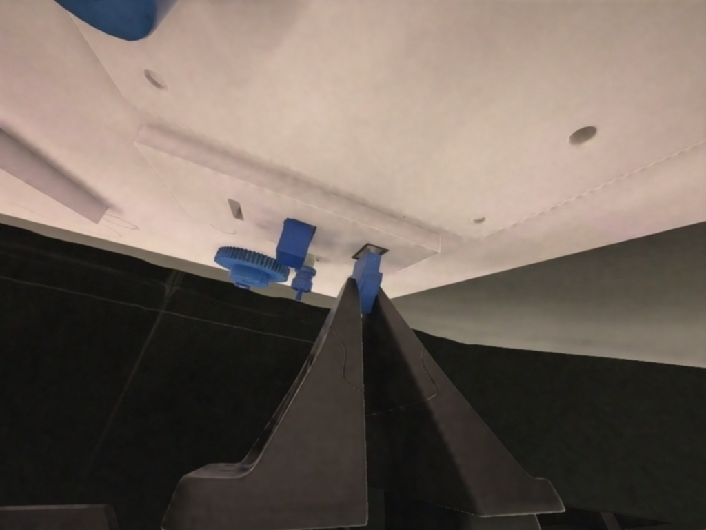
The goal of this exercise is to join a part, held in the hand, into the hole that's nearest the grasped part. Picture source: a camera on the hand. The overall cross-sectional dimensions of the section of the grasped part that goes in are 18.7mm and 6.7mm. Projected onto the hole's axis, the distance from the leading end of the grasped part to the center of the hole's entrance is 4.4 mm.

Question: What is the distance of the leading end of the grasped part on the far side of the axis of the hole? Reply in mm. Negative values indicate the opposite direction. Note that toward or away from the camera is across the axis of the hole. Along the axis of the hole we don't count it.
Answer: -4.2
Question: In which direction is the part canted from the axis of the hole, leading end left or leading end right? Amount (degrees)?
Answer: 0°
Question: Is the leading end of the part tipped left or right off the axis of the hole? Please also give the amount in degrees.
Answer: 0°
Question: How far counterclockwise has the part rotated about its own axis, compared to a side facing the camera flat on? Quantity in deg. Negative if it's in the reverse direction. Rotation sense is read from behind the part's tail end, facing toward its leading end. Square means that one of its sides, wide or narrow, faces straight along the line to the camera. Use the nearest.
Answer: -20
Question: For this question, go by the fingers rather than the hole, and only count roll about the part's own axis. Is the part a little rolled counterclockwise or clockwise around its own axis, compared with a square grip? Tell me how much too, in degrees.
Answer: 0°
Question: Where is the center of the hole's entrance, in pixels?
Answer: (368, 254)
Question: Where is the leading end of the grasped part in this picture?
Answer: (367, 259)
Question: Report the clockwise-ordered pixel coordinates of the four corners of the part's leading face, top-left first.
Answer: (354, 262), (368, 251), (381, 255), (365, 265)
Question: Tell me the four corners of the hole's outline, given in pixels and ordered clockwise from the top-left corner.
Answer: (354, 257), (369, 245), (385, 250), (367, 262)
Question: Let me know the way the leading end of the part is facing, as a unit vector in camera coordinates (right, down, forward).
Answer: [0.19, -0.92, 0.33]
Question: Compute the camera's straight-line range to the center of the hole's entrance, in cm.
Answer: 11.1 cm
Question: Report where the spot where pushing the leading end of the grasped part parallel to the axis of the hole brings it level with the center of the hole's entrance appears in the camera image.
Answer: (368, 251)
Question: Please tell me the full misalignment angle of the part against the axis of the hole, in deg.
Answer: 1
